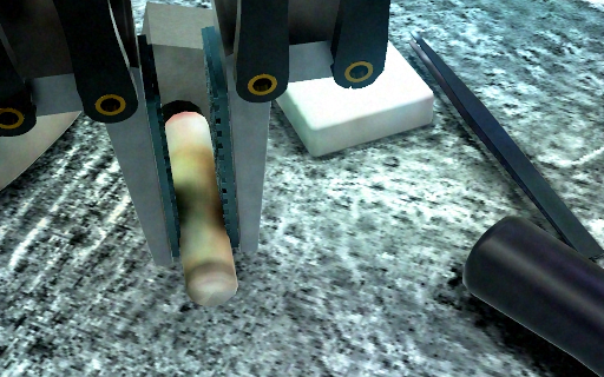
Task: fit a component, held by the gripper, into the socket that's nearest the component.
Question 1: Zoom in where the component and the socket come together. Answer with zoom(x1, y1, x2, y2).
zoom(110, 20, 330, 240)
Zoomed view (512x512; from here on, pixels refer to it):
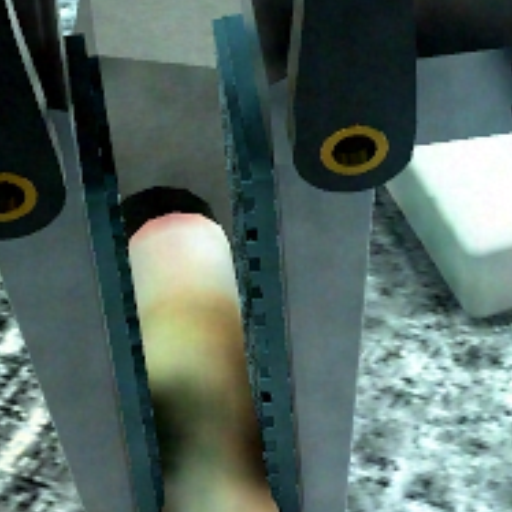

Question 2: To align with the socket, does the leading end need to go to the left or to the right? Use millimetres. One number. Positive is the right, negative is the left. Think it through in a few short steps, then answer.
Leading end at [177, 244], socket at [161, 231]
Gap along the axis ≈ 4.0 mm
Pushed straight in, it lands at [173, 225]
Its miss has a component of 13.0 px to the right
Scale that way ≈ 8.05 px/mm
Offset = 13.0 / 8.05 = 1.6 mm
Answer: -1.6

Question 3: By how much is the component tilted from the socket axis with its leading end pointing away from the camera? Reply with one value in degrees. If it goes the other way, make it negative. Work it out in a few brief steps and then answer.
Leading end at [177, 244]
30 mm back along its center line: [204, 418]
If it were straight, that would be at [201, 403]
The difference has a component of 16.1 px further from the camera
At about 6.53 px/mm, that's 16.1 / 6.53 = 2.5 mm
Its back end leans asin(2.5 / 30) = 5° that way, so its leading end points nearer to the camera
Answer: -5
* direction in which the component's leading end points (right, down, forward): [-0.19, -0.71, 0.68]
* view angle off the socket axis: 37 degrees
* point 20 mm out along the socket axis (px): [176, 332]
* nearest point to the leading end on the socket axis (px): [164, 251]
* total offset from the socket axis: 1.8 mm
